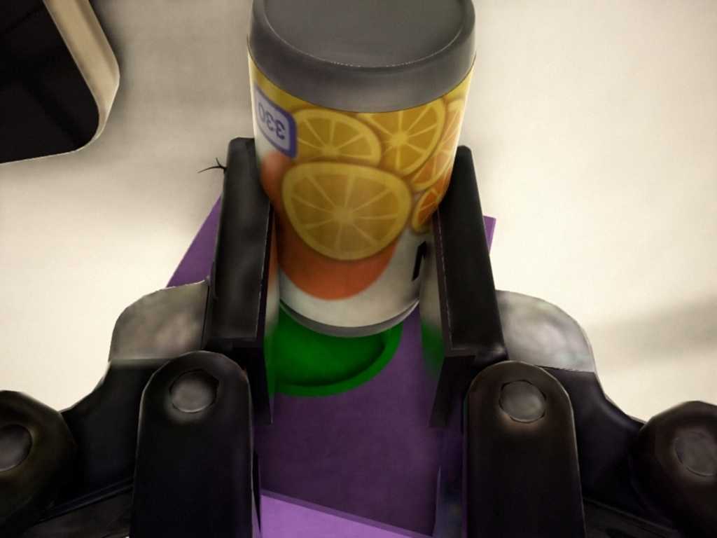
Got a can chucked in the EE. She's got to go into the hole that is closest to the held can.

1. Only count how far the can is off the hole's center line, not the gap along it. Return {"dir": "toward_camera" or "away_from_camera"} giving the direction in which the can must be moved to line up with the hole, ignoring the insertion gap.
{"dir": "toward_camera"}

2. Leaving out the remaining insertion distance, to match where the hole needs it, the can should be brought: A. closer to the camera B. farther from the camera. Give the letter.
A

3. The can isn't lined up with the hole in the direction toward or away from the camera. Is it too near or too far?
Too far

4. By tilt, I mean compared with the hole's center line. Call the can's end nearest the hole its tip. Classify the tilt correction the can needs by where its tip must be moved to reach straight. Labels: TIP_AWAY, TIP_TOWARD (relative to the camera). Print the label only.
TIP_TOWARD

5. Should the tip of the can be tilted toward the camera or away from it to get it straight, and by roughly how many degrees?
Toward the camera, 4°

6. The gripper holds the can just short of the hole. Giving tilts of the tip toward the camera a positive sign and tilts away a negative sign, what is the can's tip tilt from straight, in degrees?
-4°

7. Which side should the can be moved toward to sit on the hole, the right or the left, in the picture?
left
